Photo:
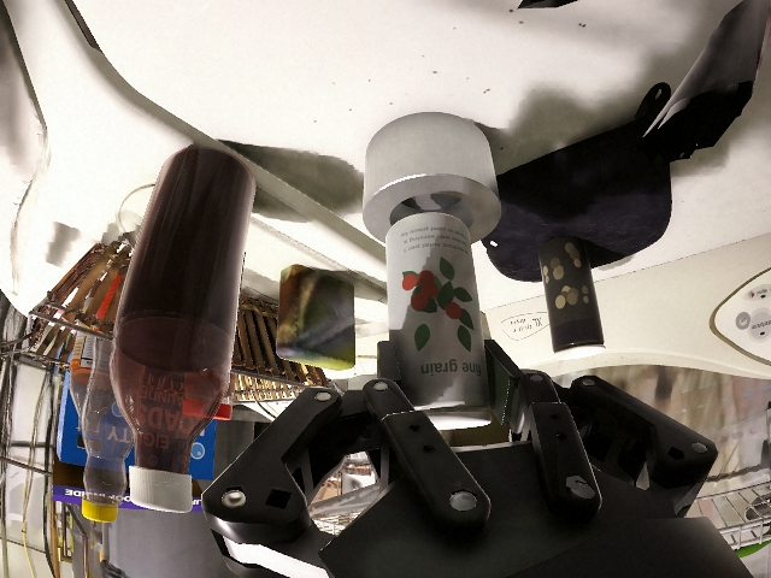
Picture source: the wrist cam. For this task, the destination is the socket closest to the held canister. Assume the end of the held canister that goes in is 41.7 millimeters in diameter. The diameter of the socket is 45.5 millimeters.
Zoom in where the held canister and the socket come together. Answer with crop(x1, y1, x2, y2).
crop(170, 110, 520, 460)
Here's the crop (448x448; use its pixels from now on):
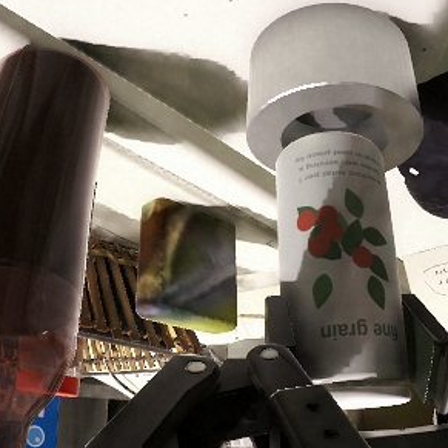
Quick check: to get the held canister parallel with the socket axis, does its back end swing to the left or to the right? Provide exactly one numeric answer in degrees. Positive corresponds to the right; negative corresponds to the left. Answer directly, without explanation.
-1
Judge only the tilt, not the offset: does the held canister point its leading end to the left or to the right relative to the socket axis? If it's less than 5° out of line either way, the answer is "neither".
neither
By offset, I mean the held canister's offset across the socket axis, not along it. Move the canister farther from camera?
Yes
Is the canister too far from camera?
No
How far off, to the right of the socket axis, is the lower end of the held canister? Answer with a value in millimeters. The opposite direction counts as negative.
-3.0
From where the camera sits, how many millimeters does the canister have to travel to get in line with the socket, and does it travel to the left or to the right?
3.0 mm, to the right
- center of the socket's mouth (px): (335, 140)
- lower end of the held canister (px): (329, 159)
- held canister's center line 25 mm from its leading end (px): (333, 218)
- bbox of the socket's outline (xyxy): [280, 107, 389, 168]
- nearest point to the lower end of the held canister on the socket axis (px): (337, 170)
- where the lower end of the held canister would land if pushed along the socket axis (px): (327, 129)
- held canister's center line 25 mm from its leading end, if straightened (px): (331, 218)
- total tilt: 1°
